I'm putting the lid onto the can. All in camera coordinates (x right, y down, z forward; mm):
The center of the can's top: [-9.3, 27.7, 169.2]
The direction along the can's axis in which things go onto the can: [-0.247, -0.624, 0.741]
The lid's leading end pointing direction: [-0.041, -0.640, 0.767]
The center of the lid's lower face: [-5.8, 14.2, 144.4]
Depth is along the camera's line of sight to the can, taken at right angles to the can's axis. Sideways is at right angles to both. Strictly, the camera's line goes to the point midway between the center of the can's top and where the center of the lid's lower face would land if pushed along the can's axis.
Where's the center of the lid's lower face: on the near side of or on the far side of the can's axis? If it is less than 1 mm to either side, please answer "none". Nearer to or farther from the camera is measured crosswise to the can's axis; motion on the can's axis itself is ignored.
near side
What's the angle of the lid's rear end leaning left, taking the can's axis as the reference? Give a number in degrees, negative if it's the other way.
+11.7
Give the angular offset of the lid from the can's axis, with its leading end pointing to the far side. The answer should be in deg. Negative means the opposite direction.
+2.2
